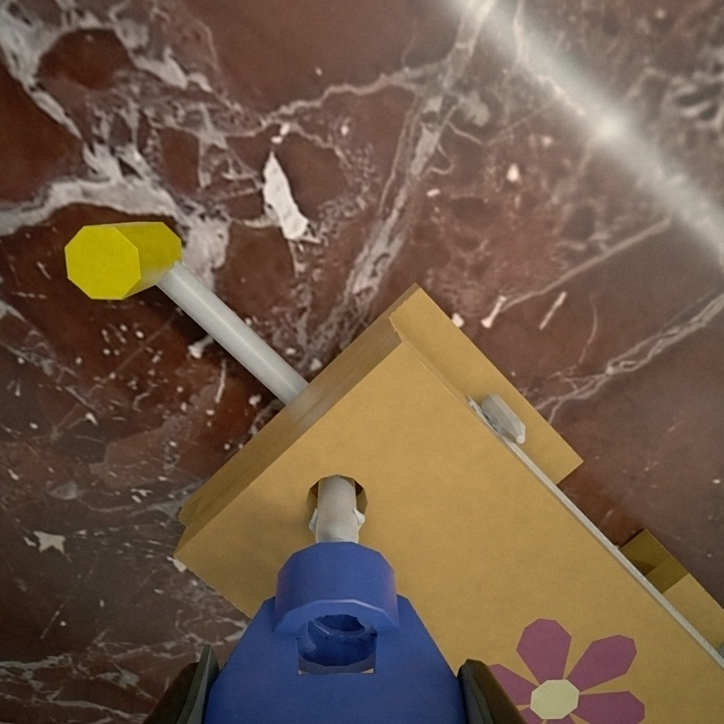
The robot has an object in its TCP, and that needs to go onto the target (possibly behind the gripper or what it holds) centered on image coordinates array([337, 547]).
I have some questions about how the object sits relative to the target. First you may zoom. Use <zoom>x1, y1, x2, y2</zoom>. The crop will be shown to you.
<zoom>220, 384, 560, 724</zoom>
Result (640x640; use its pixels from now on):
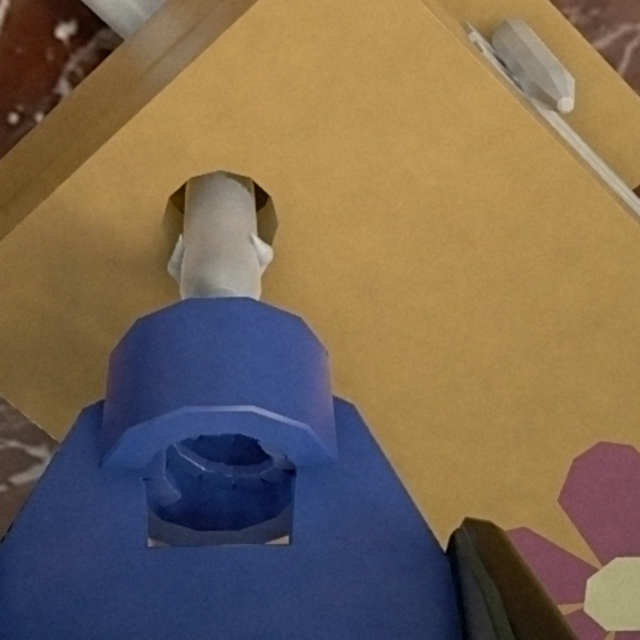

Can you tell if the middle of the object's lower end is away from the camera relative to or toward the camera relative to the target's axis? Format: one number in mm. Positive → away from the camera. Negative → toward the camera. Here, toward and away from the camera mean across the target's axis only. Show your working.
Leading end at x=219, y=367, target at x=221, y=306
Gap along the axis ≈ 14.3 mm
Pushed straight on, it lands at x=218, y=286
Its miss has a component of 20.7 px toward the camera
Scale that way ≈ 7.94 px/mm
Offset = 20.7 / 7.94 = 2.6 mm
=> -2.6

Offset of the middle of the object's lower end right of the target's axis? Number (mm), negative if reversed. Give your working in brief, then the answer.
Leading end at x=219, y=367, target at x=221, y=306
Gap along the axis ≈ 14.3 mm
Pushed straight on, it lands at x=218, y=286
Its miss has a component of 2.0 px left
Scale that way ≈ 9.0 px/mm
Offset = 2.0 / 9.0 = 0.2 mm
=> -0.2

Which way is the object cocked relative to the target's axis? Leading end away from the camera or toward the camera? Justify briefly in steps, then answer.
Leading end at x=219, y=367
20 mm back along its center line: x=218, y=572
If it were straight, that would be at x=220, y=523
The difference has a component of 56.6 px away from the camera
At about 10.11 px/mm, that's 56.6 / 10.11 = 5.6 mm
Its rear end leans asin(5.6 / 20) = 16° that way, so its leading end points toward the camera
=> toward
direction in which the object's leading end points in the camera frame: [-0.03, -0.52, 0.85]
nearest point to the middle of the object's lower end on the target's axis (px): x=221, y=389
